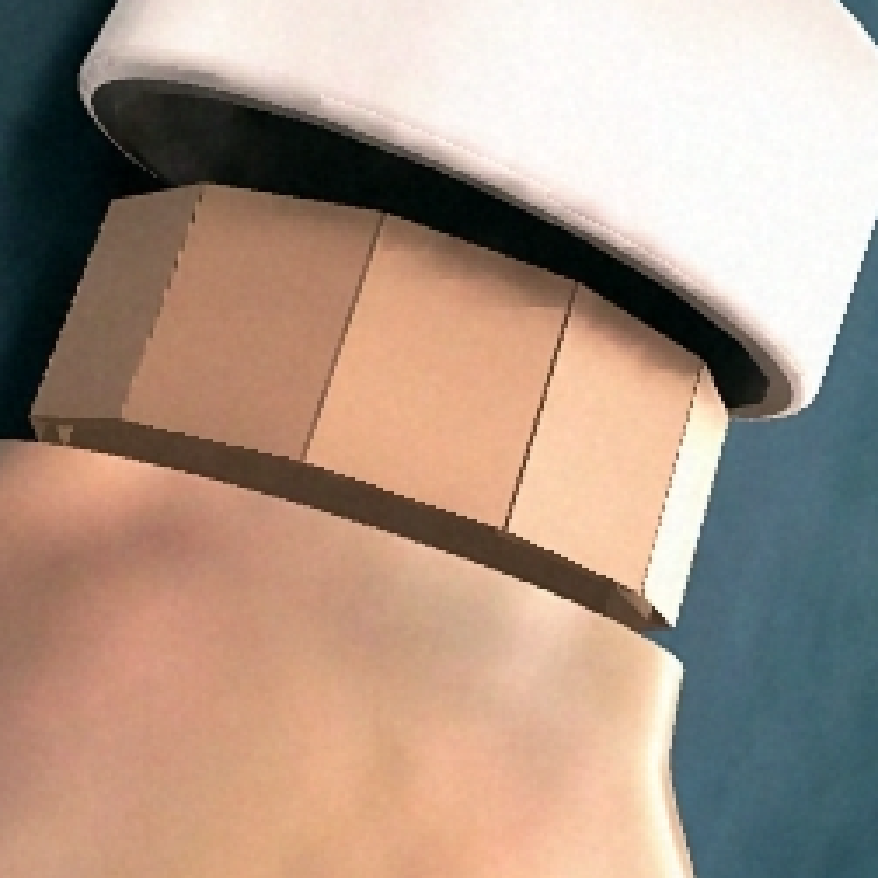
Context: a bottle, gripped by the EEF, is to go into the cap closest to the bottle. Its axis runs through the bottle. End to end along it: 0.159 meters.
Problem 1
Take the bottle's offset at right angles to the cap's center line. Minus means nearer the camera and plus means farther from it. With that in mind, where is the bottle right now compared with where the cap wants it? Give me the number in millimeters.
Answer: +3.8 mm
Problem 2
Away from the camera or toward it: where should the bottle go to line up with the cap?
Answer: Toward it
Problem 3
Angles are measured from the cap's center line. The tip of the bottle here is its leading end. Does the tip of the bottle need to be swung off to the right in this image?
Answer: Yes.
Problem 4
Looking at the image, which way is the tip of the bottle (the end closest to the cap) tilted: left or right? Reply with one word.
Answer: left
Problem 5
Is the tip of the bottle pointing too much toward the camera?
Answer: No
